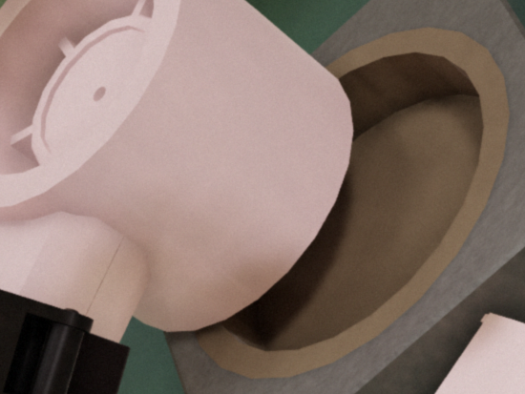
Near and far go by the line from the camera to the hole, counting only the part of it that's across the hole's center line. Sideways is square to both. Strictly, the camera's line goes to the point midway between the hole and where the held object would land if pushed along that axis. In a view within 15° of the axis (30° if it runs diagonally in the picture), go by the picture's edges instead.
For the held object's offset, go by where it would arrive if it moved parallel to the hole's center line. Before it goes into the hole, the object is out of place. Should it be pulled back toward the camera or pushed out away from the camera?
Pulled back

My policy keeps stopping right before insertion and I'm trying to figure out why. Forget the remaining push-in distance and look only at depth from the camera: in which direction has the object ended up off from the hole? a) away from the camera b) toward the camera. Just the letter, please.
a

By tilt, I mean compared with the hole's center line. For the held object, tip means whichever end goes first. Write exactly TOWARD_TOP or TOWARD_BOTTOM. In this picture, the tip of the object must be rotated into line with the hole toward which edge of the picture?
TOWARD_BOTTOM

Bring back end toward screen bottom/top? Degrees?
Toward screen top, 2°

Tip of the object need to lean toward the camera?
Yes

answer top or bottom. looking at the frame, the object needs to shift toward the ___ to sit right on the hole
top

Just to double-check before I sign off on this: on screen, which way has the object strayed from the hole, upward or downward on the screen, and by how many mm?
Downward, 12.5 mm
